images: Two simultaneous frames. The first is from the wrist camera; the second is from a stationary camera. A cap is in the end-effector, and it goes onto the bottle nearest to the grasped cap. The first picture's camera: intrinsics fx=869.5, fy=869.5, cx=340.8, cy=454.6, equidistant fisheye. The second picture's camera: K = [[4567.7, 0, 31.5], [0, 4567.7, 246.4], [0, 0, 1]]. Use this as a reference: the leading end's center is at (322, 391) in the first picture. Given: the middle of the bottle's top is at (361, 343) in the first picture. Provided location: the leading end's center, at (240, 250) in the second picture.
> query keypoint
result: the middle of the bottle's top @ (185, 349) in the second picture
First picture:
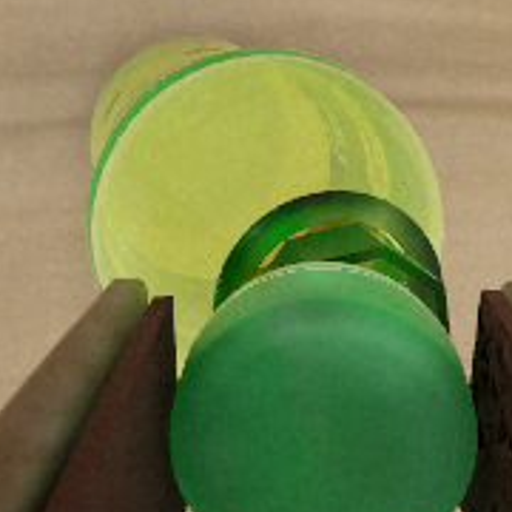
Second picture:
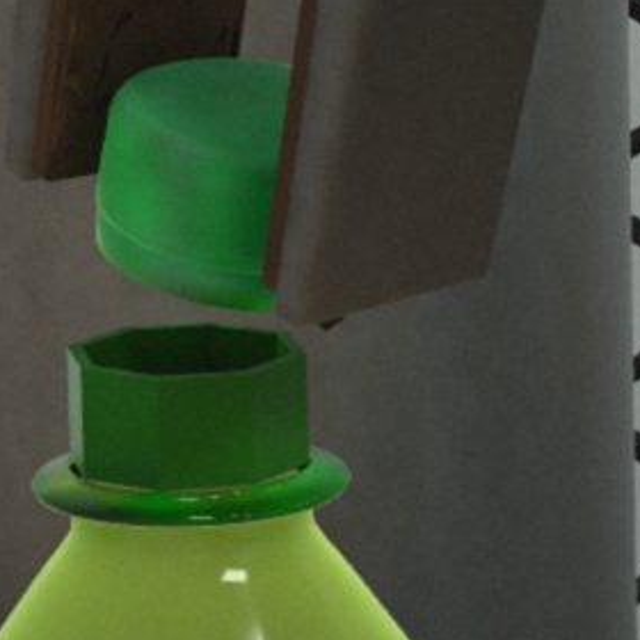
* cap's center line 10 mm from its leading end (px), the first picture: (323, 432)
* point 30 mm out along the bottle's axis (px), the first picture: (455, 462)
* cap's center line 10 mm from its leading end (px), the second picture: (253, 158)
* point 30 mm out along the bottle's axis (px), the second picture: (176, 57)
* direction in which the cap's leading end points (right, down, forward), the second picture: [-0.11, 0.91, 0.40]
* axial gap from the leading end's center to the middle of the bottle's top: 11 mm
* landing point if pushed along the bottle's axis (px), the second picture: (243, 359)
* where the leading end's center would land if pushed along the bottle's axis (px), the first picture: (299, 353)

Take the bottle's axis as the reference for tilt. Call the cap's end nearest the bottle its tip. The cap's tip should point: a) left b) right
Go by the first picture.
a

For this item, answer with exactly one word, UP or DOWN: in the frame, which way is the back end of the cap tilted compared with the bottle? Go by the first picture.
UP

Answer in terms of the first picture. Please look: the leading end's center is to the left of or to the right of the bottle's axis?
left

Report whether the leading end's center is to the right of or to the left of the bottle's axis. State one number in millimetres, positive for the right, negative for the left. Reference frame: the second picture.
6

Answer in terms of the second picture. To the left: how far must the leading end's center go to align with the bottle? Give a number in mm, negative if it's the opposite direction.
6
